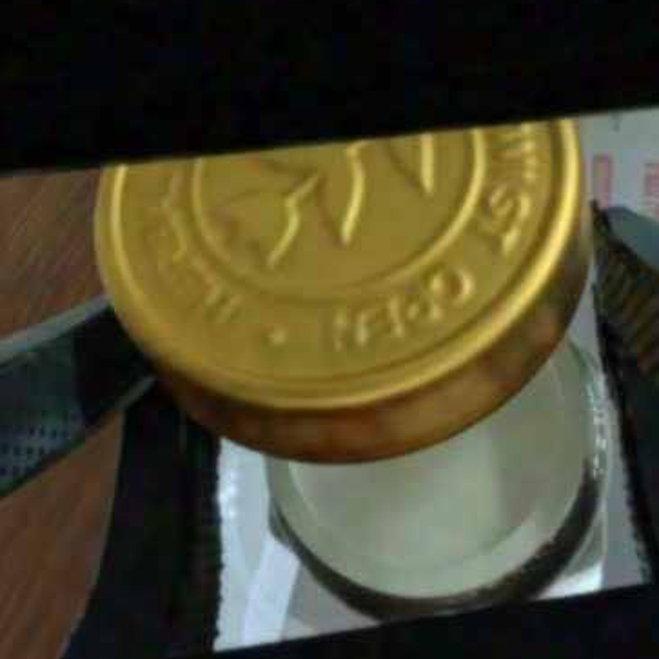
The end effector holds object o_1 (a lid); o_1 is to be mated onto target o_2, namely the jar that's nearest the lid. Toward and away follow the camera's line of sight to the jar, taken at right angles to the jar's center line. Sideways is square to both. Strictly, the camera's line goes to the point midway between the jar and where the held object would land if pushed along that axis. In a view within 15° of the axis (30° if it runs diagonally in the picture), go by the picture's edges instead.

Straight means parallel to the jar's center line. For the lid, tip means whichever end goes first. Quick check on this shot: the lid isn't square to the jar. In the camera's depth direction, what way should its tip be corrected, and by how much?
Away from the camera, 5.8°

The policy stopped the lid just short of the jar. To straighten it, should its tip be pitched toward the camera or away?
Its tip should be pitched away from the camera.

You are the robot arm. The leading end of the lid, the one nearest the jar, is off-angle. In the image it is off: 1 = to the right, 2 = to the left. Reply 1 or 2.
2

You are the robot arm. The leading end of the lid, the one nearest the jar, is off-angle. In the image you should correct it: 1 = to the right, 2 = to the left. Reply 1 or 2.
1

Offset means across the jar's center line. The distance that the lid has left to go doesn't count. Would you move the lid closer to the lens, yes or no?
Yes

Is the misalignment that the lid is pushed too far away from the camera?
Yes
